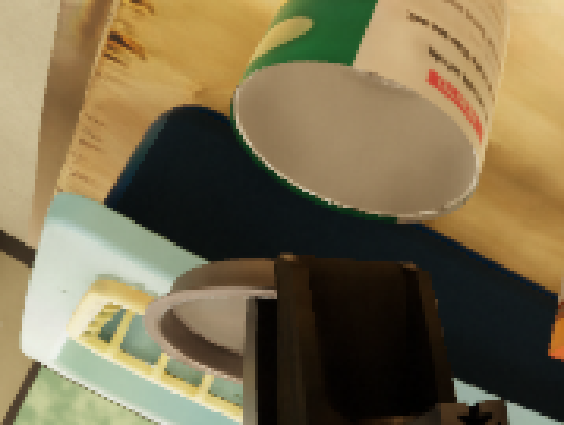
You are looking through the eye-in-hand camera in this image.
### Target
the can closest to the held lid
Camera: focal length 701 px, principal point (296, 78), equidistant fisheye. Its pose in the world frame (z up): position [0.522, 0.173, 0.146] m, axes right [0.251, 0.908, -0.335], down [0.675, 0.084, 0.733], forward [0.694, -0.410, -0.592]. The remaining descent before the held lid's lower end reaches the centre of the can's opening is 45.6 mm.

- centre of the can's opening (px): (353, 146)
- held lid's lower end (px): (295, 318)
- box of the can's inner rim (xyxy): [237, 59, 475, 213]
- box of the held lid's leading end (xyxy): [170, 258, 422, 362]
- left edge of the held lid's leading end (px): (170, 292)
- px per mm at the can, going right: 4.0
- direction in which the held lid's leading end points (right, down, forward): [0.14, -0.73, 0.67]
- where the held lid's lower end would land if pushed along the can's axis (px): (354, 158)
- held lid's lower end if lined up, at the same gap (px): (291, 308)
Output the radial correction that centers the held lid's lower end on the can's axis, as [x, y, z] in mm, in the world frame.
[-5.5, 0.7, 0.0]
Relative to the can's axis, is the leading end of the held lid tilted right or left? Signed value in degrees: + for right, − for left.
-10.9
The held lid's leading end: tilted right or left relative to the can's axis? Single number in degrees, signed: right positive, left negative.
-10.9
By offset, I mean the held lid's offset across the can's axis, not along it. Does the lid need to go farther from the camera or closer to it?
Closer to the camera, by 5 mm.
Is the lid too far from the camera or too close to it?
Too far from the camera, by 5 mm.
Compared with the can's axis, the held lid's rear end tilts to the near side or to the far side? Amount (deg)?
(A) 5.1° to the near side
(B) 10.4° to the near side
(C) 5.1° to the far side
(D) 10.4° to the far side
A
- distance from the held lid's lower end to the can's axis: 0.5 cm
